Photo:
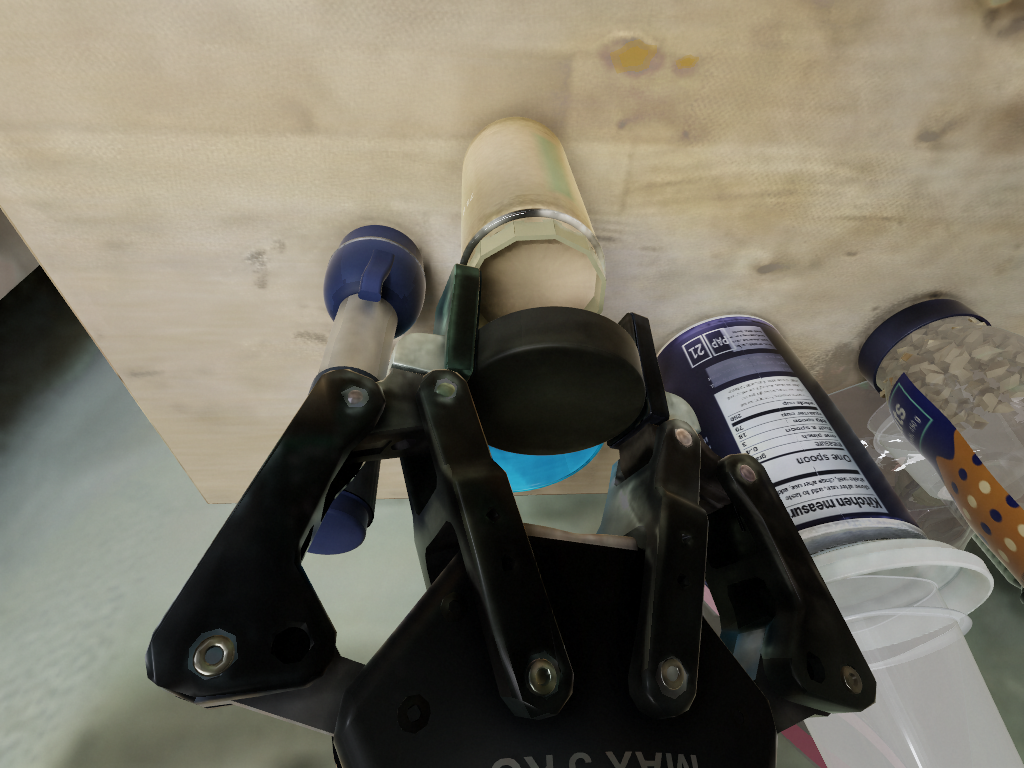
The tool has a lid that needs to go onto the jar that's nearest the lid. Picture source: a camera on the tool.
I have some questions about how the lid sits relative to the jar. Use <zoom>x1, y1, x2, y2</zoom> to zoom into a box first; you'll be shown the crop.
<zoom>370, 120, 720, 470</zoom>
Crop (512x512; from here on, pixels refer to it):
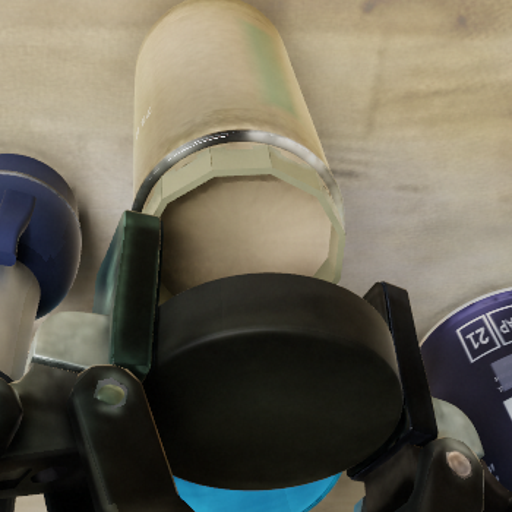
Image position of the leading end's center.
(258, 366)
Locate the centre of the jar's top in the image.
(241, 262)
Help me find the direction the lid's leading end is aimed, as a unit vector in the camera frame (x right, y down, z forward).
[-0.01, -0.79, 0.62]
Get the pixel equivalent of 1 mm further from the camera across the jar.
3.9
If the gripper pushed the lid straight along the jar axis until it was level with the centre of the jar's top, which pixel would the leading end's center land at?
(246, 281)
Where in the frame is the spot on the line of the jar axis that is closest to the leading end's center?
(253, 347)
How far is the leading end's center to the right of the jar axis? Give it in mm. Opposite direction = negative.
0.6
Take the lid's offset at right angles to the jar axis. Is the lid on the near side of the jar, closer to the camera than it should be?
No
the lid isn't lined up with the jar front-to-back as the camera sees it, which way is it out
back, away from the camera
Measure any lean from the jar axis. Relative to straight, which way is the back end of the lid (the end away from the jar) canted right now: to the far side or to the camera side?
Far side
